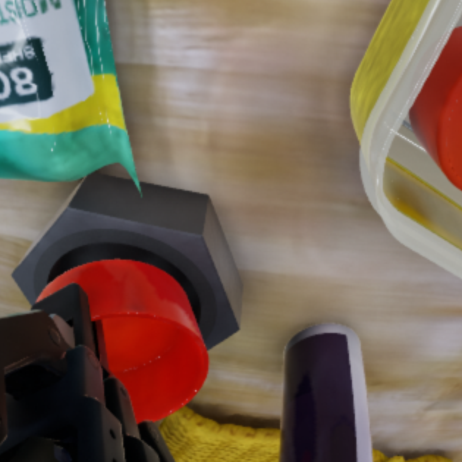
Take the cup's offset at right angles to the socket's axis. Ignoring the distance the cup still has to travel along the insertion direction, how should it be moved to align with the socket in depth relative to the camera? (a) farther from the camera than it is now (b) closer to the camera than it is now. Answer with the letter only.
a

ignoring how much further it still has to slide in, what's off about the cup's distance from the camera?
it's too close

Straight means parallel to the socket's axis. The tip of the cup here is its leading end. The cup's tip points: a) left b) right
a

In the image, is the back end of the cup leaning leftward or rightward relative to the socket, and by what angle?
Rightward, 18°

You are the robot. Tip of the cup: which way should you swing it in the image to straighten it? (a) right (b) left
a

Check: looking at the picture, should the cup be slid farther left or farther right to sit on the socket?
Farther right

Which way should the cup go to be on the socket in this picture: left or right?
right

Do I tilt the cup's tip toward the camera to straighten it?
Yes.

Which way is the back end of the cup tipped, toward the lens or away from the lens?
Toward the lens

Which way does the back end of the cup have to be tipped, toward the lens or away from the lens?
Away from the lens
